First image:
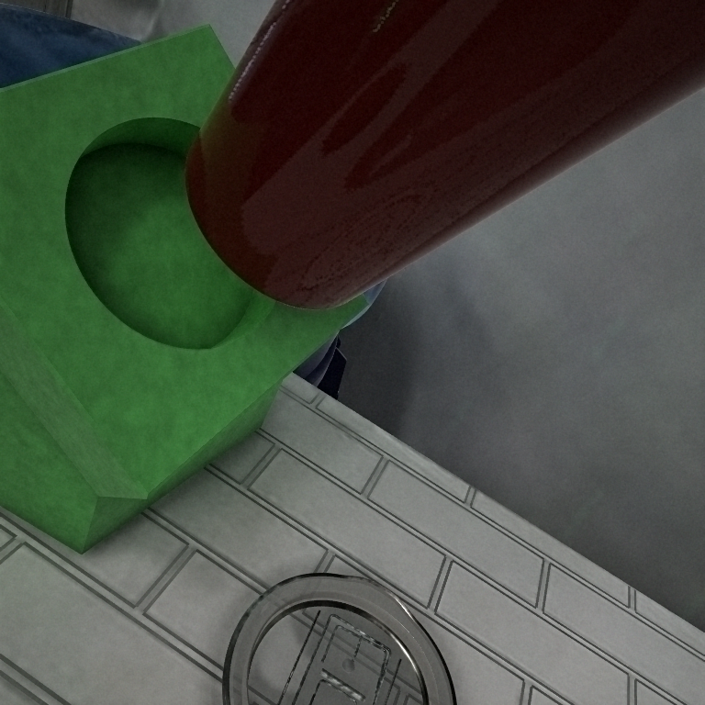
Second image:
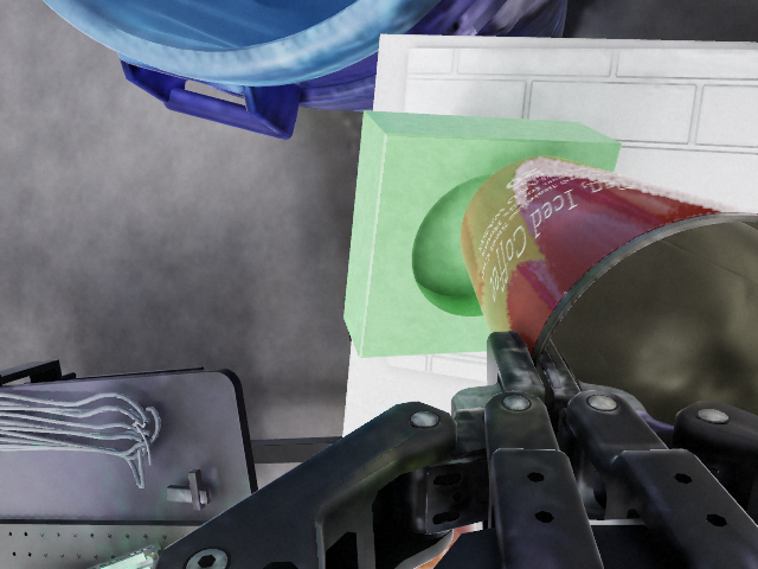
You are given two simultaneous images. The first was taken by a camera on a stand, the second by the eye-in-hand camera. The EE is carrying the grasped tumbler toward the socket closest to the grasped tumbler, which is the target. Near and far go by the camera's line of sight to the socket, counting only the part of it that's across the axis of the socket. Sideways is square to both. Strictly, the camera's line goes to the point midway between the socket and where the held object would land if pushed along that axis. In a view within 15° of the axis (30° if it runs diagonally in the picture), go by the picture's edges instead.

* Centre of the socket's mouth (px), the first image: (188, 232)
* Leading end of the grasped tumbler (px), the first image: (284, 214)
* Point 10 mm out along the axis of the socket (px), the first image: (203, 223)
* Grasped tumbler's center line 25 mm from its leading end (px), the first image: (330, 168)
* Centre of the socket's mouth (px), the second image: (487, 248)
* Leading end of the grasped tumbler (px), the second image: (536, 233)
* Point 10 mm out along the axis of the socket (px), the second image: (495, 257)
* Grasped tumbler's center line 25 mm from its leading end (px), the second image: (553, 249)
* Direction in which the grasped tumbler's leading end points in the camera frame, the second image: [-0.06, -0.34, 0.94]
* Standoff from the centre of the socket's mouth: 23.8 mm
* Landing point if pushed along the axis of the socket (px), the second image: (513, 213)
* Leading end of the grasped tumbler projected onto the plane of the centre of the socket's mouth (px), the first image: (245, 235)

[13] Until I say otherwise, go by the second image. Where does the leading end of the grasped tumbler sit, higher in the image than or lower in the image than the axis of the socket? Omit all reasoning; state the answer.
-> Higher

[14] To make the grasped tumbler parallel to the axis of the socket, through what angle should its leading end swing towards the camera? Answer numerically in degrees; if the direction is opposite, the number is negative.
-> 14

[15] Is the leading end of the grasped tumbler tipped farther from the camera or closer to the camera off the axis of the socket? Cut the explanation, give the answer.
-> Farther
